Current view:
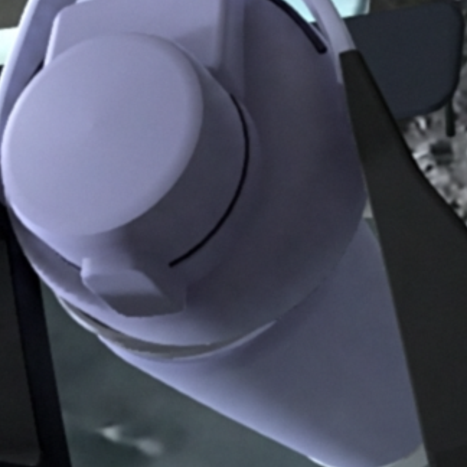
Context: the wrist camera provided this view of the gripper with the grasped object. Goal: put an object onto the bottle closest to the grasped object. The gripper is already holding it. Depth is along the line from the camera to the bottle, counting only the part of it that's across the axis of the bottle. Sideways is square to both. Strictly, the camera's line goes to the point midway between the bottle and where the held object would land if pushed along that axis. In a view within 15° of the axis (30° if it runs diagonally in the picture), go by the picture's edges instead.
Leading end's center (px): (201, 177)
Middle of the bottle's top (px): (167, 200)
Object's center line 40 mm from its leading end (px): (110, 79)
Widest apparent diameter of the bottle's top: 299 px
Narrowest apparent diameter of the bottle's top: 238 px
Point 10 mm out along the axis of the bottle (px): (146, 178)
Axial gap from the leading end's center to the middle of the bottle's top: 6.0 mm
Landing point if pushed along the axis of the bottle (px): (213, 190)
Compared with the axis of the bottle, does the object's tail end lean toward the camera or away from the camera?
Toward
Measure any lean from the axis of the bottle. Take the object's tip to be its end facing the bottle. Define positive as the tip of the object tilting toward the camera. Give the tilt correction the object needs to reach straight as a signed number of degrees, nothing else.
5
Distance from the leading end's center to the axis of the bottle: 10.4 mm
